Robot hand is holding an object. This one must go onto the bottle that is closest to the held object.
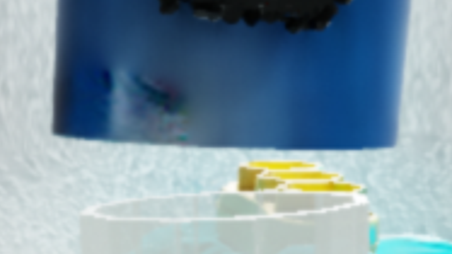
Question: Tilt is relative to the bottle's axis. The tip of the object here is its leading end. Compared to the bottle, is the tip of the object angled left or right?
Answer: Left.

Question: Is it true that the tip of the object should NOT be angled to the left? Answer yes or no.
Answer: yes

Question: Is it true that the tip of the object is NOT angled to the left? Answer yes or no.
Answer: no
